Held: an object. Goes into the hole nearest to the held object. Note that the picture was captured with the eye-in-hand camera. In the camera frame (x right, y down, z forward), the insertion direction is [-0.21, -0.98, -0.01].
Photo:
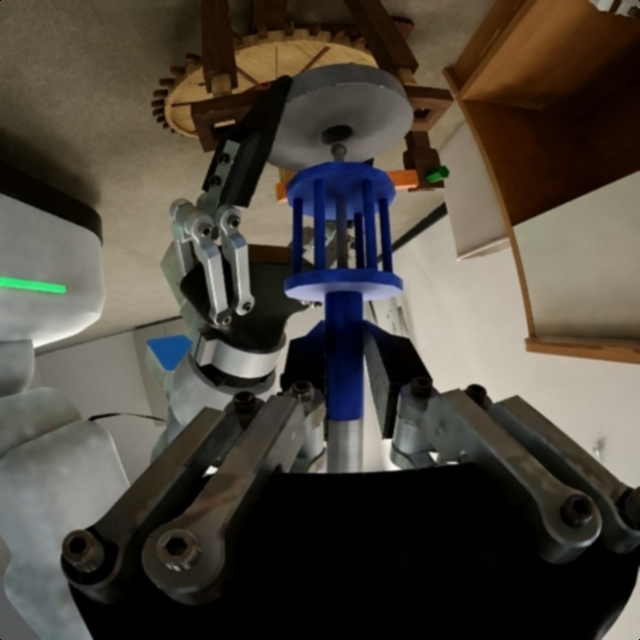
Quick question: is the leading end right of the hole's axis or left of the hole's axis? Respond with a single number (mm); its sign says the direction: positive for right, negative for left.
-0.6
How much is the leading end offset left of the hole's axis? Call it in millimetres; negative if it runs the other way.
+0.6
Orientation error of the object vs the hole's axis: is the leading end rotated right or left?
right
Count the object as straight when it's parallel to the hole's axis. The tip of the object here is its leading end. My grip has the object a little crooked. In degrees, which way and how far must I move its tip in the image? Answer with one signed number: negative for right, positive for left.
10.3°
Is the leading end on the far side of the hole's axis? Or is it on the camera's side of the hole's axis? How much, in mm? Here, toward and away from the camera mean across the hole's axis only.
0.2 mm to the far side
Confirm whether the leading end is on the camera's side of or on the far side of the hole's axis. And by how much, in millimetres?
0.2 mm to the far side
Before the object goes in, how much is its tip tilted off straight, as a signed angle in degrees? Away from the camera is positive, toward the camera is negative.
+7.3°
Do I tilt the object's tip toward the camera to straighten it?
Yes.
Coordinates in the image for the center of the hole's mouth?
[337, 135]
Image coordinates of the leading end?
[338, 144]
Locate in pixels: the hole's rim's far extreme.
[339, 143]
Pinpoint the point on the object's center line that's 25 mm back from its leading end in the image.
[340, 186]
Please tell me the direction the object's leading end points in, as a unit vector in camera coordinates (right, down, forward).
[-0.01, -1.00, 0.08]
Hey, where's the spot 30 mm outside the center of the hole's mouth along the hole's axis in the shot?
[351, 186]
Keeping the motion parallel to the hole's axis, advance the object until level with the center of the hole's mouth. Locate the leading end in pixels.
[336, 135]
